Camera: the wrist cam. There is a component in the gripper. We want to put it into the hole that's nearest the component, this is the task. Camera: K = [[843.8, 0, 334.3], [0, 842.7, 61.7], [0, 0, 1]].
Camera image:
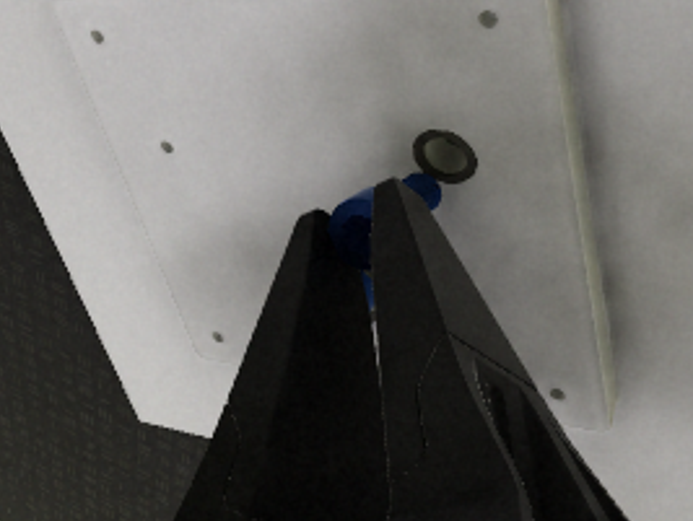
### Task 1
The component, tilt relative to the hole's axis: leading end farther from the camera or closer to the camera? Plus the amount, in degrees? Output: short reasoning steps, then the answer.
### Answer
Leading end at (422, 191)
20 mm back along its center line: (380, 221)
If it were straight, that would be at (385, 257)
The difference has a component of 23.3 px closer to the camera
At about 3.87 px/mm, that's 23.3 / 3.87 = 6.0 mm
Its back end leans asin(6.0 / 20) = 17° that way, so its leading end points farther from the camera
=> Farther, 17°

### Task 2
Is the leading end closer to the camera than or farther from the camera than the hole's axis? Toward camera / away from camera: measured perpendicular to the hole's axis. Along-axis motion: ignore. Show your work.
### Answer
Leading end at (422, 191), hole at (444, 157)
Gap along the axis ≈ 2.0 mm
Pushed straight in, it lands at (425, 185)
Its miss has a component of 34.0 px farther from the camera
Scale that way ≈ 3.82 px/mm
Offset = 34.0 / 3.82 = 8.9 mm
=> Farther

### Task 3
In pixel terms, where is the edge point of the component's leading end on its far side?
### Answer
(412, 207)
